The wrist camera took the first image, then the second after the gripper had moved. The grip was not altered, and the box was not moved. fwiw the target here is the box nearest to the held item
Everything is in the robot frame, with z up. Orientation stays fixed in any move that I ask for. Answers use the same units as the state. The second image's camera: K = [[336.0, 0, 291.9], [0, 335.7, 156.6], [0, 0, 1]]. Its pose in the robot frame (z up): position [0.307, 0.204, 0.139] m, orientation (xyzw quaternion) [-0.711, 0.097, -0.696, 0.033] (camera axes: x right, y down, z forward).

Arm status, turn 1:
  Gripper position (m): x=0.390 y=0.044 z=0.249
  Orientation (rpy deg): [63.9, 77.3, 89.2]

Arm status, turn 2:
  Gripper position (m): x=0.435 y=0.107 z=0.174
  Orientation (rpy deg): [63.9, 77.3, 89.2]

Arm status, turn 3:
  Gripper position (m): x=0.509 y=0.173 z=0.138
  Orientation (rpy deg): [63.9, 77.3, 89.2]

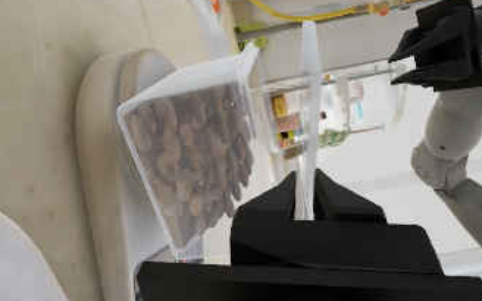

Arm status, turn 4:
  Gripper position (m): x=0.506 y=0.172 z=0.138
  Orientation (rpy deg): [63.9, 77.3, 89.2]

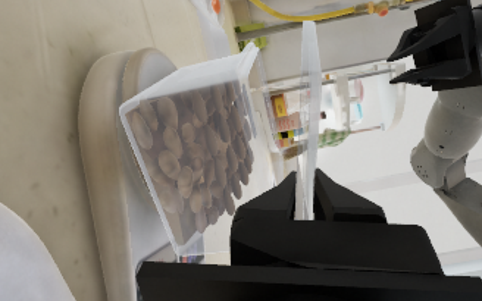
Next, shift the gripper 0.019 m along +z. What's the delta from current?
x=0.000 y=0.000 z=0.019
